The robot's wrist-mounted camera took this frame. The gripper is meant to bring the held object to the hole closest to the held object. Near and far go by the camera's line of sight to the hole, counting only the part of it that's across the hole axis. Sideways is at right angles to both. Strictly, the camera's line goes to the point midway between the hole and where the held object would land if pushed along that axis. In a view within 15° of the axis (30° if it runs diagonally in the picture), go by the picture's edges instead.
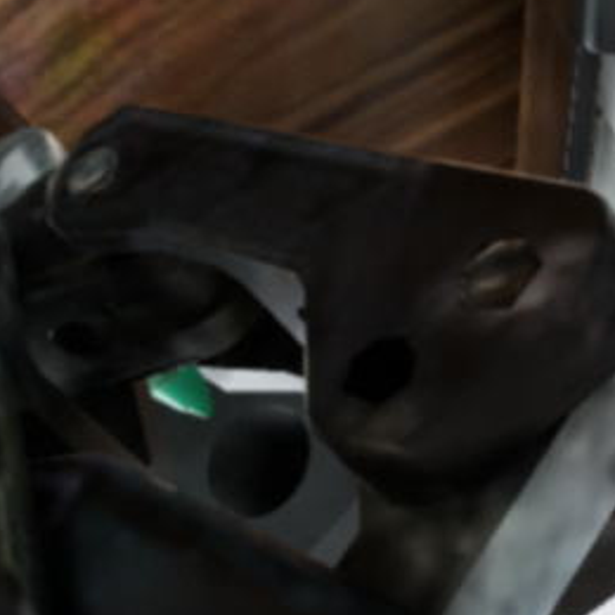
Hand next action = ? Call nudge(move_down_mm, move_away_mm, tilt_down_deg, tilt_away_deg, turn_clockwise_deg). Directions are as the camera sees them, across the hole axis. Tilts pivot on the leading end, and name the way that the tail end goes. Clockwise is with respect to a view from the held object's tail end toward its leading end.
nudge(2.0, -9.5, 9, -10, 0)
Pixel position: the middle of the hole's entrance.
(257, 460)
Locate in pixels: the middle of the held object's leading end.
(208, 411)
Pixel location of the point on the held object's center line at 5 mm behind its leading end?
(188, 392)
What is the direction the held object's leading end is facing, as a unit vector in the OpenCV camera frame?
[0.58, 0.59, 0.55]
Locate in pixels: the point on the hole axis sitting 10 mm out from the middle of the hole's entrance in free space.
(218, 435)
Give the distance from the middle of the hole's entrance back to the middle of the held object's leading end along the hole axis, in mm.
3.2 mm
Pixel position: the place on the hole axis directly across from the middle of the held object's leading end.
(245, 452)
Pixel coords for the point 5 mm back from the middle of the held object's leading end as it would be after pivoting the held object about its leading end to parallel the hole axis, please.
(189, 398)
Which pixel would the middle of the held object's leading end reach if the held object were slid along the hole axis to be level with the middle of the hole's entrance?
(221, 420)
